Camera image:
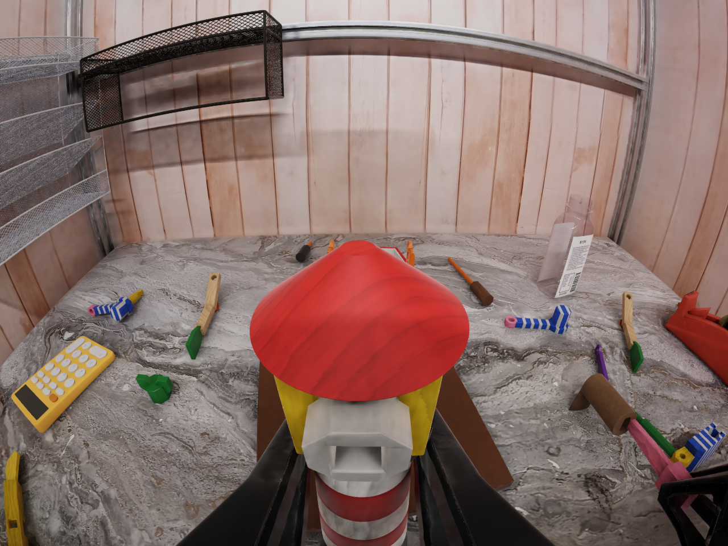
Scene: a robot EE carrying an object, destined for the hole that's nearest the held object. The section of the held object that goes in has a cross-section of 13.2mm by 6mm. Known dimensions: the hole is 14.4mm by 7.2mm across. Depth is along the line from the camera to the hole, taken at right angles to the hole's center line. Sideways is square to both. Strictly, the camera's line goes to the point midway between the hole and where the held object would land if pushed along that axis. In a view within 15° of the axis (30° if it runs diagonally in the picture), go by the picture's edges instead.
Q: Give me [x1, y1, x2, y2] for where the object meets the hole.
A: [580, 380, 680, 480]
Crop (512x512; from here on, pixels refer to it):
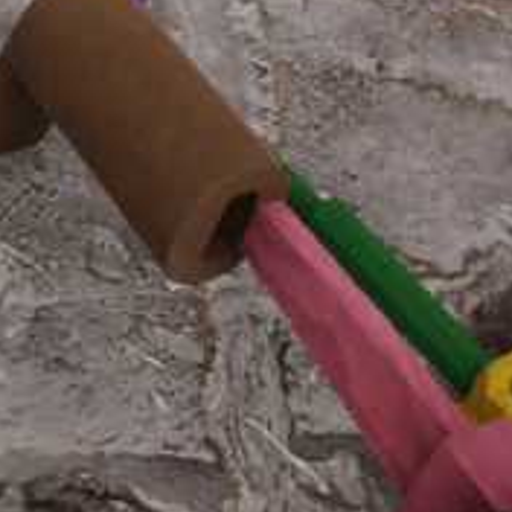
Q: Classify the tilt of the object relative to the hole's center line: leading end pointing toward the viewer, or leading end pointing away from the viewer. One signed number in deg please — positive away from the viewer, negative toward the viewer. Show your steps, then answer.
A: Leading end at (258,222)
50 mm back along its center line: (413,427)
If it were straight, that would be at (416,429)
The difference has a component of 3.2 px toward the viewer
At about 2.15 px/mm, that's 3.2 / 2.15 = 1.5 mm
Its rear end leans asin(1.5 / 50) = 2° that way, so its leading end points away from the viewer
Final answer: +2
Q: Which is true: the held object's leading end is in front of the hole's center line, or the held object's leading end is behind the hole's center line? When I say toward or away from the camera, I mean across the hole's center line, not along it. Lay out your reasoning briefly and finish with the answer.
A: Leading end at (258,222), hole at (229,227)
Gap along the axis ≈ 0.3 mm
Pushed straight in, it lands at (257,220)
Its miss has a component of 14.5 px away from the viewer
Scale that way ≈ 2.77 px/mm
Offset = 14.5 / 2.77 = 5.2 mm
Final answer: Behind
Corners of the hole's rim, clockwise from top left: (230,197), (261,189), (228,255), (197,264)
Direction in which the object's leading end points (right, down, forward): [0.06, -0.30, 0.95]
